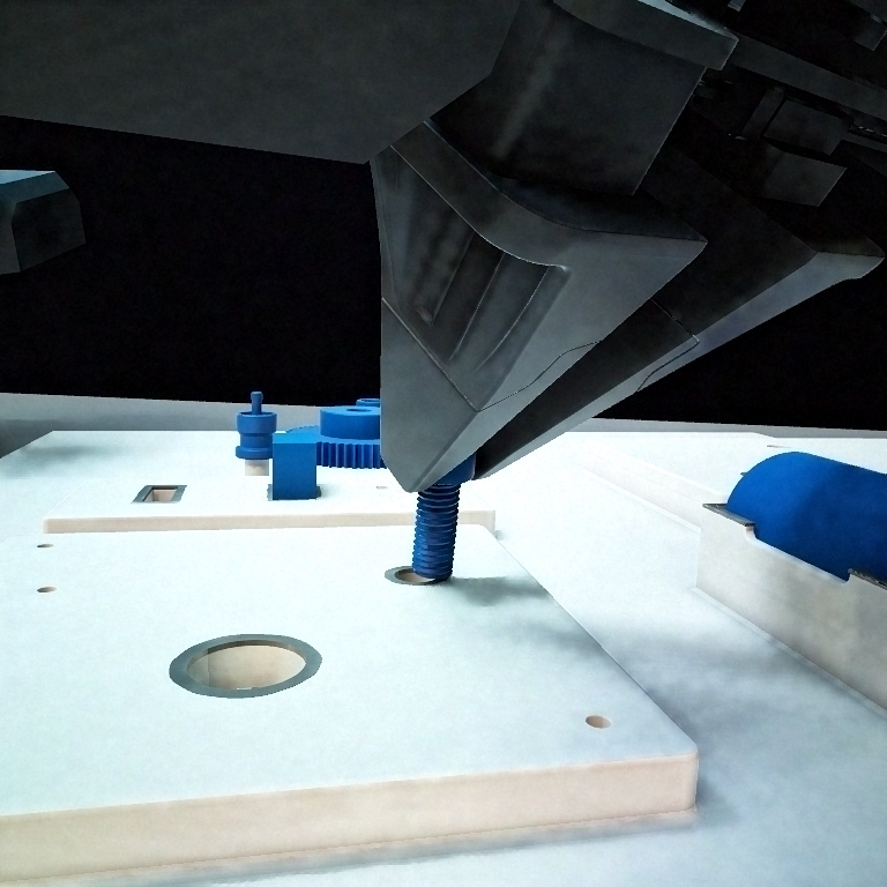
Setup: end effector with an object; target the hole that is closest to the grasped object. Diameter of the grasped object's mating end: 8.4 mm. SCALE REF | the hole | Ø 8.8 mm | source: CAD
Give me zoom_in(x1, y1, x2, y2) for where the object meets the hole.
zoom_in(340, 470, 510, 640)
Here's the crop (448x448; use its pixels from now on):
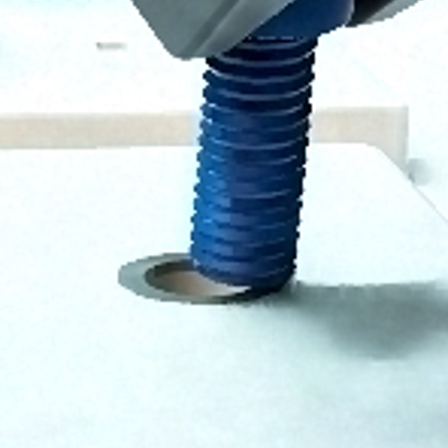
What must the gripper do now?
Swing the object's upper end 2° left and 7° farther from the camera, pivoting on its leading end. Shift the object 3.1 mm left and 2.3 mm farther from the camera. Then slide it straight in.
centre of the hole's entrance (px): [200, 277]
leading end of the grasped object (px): [242, 264]
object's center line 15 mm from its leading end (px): [255, 77]
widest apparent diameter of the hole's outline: 114 px
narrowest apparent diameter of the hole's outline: 36 px
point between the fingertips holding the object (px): [238, 11]
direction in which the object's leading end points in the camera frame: [-0.07, 0.96, 0.27]
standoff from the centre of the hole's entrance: 1.8 mm
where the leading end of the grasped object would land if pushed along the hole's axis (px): [241, 288]
